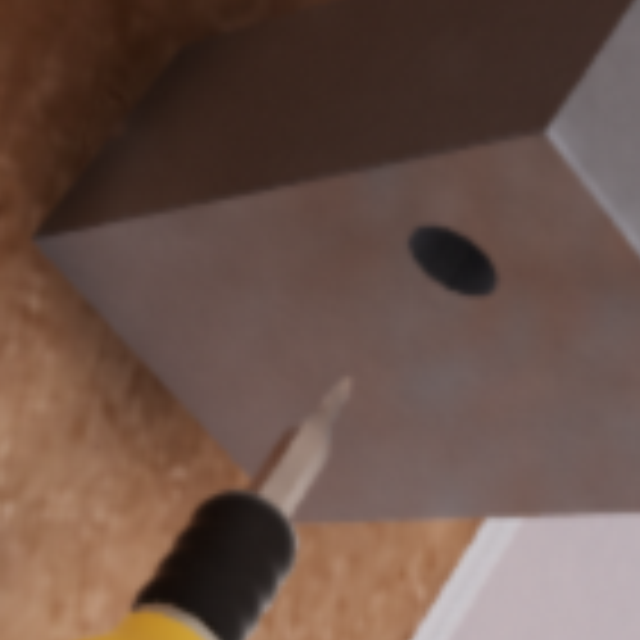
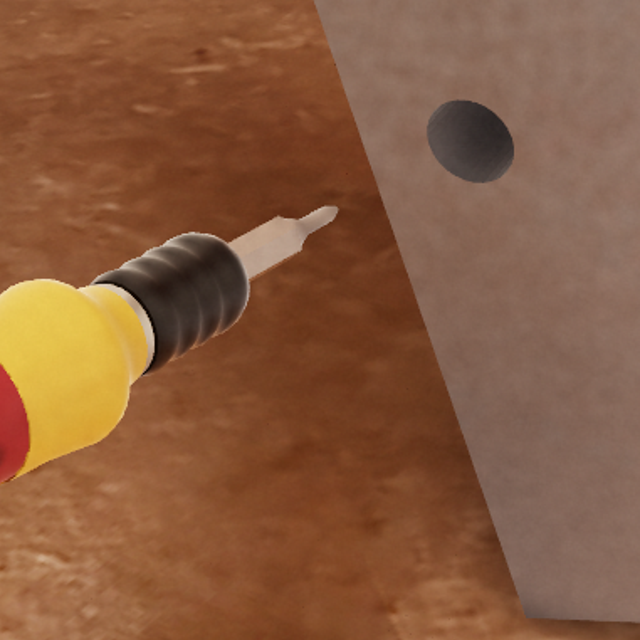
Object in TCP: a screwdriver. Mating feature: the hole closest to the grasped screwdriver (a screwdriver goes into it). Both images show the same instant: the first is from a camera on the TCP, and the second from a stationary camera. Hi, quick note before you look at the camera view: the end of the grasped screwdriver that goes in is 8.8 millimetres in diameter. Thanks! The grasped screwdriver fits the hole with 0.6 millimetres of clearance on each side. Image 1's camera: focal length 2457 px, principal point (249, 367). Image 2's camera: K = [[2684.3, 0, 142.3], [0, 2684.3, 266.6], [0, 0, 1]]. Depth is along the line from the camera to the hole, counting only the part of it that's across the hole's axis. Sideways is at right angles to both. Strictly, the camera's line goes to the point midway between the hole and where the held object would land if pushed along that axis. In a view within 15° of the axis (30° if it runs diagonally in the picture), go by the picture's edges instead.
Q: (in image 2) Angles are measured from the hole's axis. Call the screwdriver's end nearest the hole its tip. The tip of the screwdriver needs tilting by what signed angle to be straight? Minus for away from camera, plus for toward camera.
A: +3°

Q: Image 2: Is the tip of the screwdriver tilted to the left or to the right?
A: The tip is tilted to the right.

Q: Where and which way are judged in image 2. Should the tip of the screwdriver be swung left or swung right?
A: It should be swung left.

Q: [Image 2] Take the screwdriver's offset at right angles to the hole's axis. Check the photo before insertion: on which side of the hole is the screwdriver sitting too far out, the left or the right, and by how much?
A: The left, 5.9 mm
